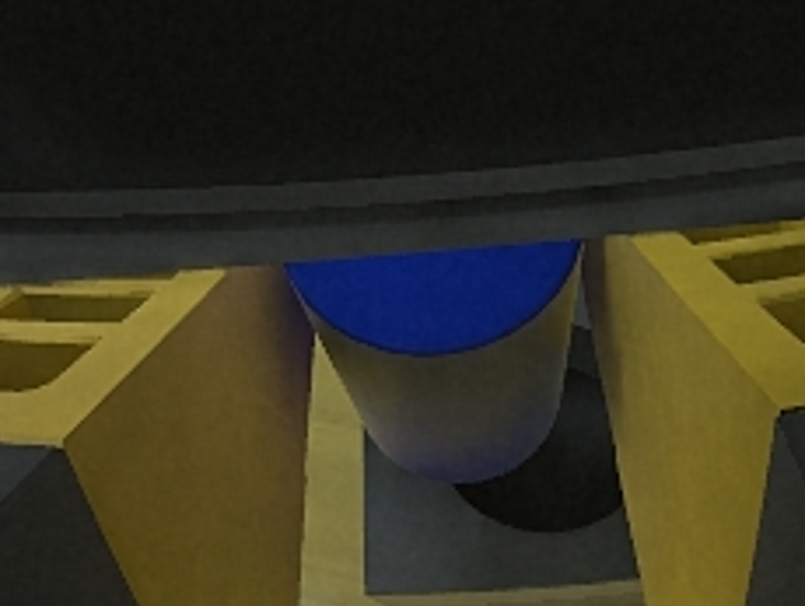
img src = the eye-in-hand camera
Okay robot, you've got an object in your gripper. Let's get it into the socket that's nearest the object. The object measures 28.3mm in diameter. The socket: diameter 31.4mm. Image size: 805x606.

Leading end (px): [458, 387]
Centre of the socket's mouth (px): [547, 424]
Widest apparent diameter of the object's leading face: 203 px
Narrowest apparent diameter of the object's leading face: 187 px
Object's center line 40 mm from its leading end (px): [441, 280]
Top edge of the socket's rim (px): [545, 321]
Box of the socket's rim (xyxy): [434, 321, 660, 532]
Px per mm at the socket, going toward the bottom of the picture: 6.8
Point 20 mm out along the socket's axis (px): [552, 385]
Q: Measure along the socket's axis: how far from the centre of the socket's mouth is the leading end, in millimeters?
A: Unclear from nearly end-on: roughly 0 to 14 mm. A side view would settle it.
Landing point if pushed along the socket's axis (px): [459, 390]
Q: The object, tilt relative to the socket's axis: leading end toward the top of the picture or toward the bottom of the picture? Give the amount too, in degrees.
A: 0°
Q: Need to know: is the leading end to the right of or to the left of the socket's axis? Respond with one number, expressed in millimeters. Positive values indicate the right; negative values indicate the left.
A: -12
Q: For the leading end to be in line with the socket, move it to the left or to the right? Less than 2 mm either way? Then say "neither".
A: Right
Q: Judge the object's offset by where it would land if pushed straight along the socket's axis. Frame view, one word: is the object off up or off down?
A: up
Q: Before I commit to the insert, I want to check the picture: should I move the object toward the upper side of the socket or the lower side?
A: Move it toward the lower side in the picture.
